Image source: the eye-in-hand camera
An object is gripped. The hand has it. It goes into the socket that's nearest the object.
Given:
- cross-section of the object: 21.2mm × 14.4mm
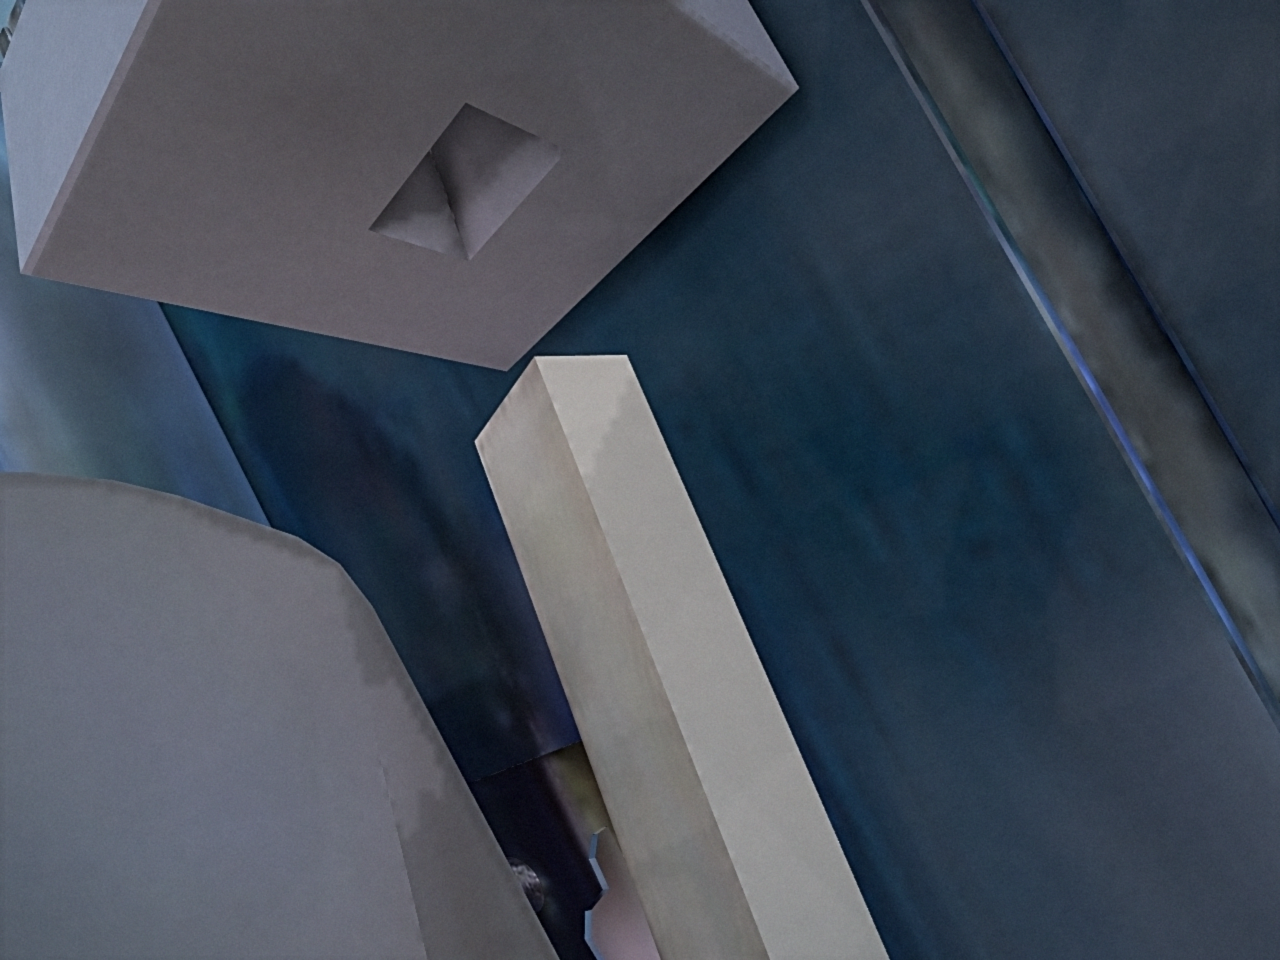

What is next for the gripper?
Twist the object 15° clockwise, as seen from its rear end. Move the object 7 mm closer to the camera. Then slide it straight in.
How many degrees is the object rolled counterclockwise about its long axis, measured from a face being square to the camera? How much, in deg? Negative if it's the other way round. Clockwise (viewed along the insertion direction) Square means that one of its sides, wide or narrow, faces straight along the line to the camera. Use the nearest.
-35
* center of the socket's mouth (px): [467, 190]
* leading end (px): [548, 397]
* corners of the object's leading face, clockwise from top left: [532, 351], [625, 350], [560, 434], [474, 441]
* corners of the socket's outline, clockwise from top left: [465, 102], [567, 150], [469, 261], [367, 229]
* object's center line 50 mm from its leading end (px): [685, 746]
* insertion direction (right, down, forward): [-0.34, -0.86, 0.38]
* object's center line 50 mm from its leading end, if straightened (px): [677, 748]
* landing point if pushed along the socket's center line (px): [482, 219]
